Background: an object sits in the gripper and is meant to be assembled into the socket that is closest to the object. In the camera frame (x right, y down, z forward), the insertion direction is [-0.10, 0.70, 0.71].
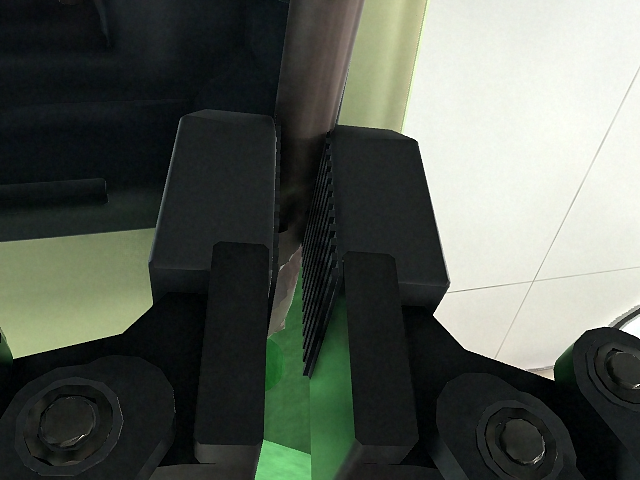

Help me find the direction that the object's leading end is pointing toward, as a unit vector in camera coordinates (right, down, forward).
[-0.17, 0.63, 0.76]
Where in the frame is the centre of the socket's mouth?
[248, 363]
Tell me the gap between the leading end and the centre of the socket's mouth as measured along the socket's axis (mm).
5
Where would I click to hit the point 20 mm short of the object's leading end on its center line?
[280, 243]
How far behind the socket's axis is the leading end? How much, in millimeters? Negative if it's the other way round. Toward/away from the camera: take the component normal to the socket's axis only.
+2
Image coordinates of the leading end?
[264, 332]
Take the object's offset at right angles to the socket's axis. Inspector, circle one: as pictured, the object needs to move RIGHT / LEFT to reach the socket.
Left
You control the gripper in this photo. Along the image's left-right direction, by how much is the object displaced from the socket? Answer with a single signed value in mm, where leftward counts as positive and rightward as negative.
-2 mm
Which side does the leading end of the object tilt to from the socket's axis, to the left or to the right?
left
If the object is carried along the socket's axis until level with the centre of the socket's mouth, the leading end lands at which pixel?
[262, 353]
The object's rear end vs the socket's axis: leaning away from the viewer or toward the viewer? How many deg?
5° toward
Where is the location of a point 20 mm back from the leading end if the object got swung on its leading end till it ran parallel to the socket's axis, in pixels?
[270, 230]
